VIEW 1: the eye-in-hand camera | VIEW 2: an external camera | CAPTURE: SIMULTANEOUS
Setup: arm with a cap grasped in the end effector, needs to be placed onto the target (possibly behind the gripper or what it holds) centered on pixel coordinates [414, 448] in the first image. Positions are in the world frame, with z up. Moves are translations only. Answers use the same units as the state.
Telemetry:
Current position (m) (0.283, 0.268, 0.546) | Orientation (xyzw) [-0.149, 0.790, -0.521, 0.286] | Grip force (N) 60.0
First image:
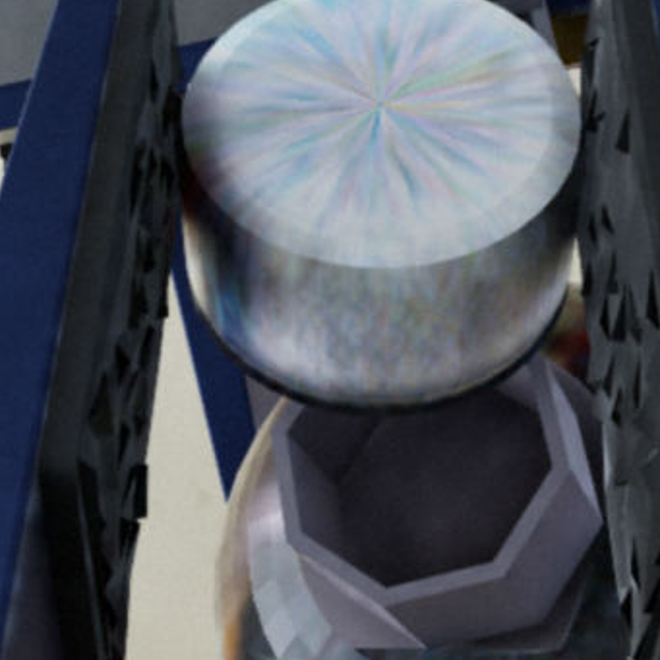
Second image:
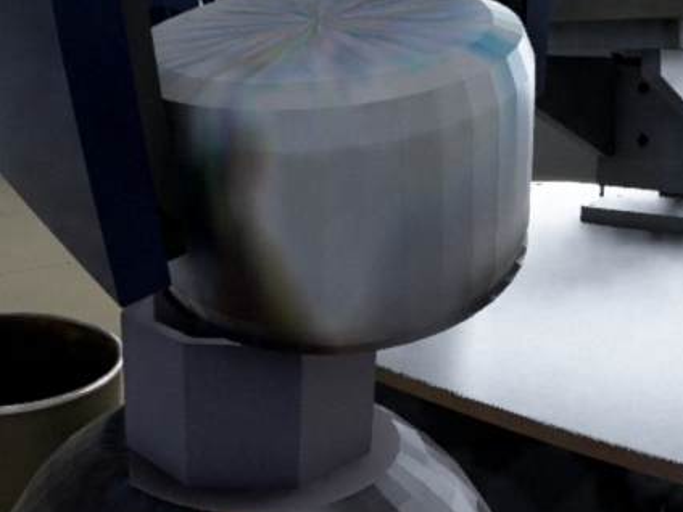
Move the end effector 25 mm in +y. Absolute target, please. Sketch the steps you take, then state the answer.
Now at (0.283, 0.268, 0.546)
Move by (0.000, 0.025, 0.000)
x: 0.283 + 0.000 = 0.283
y: 0.268 + 0.025 = 0.293
z: 0.546 + 0.000 = 0.546
Final answer: (0.283, 0.293, 0.546)
